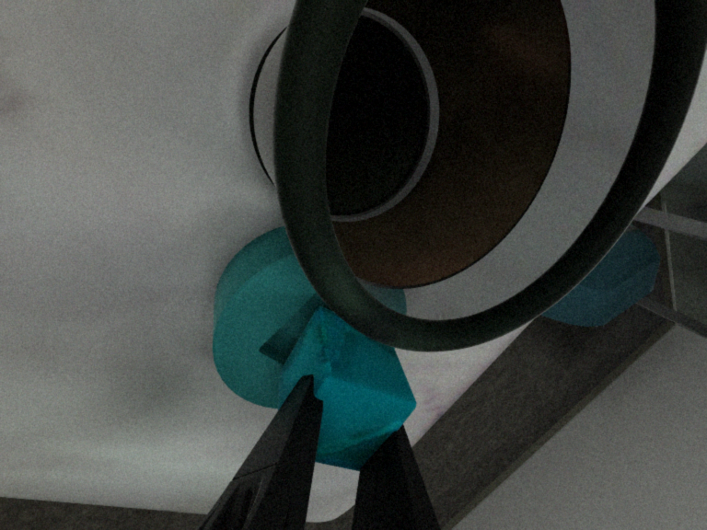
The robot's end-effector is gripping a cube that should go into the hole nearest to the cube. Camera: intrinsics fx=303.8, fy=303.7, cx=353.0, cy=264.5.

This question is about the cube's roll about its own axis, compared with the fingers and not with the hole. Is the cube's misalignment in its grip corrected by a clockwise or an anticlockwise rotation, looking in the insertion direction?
Clockwise
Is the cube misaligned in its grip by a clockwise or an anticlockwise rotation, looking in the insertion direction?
Anticlockwise
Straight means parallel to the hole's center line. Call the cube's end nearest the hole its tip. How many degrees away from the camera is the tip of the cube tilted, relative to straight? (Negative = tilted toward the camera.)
7°
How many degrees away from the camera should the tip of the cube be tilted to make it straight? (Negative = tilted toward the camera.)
-7°
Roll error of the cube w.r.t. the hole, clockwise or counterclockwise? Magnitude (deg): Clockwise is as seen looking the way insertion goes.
Counterclockwise, 18°
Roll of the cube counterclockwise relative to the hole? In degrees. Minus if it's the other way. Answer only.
+18
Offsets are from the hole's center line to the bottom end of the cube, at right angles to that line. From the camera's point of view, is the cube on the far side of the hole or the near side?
The far side
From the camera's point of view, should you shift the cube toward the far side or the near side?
The near side
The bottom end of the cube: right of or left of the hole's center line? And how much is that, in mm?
Right, 2.8 mm
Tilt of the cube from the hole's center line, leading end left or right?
Right
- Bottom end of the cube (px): (333, 353)
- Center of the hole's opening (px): (320, 338)
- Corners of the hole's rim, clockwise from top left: (254, 349), (325, 283), (377, 329), (317, 384)
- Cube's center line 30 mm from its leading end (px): (345, 405)
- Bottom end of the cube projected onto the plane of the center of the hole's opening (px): (328, 340)
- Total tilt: 10°
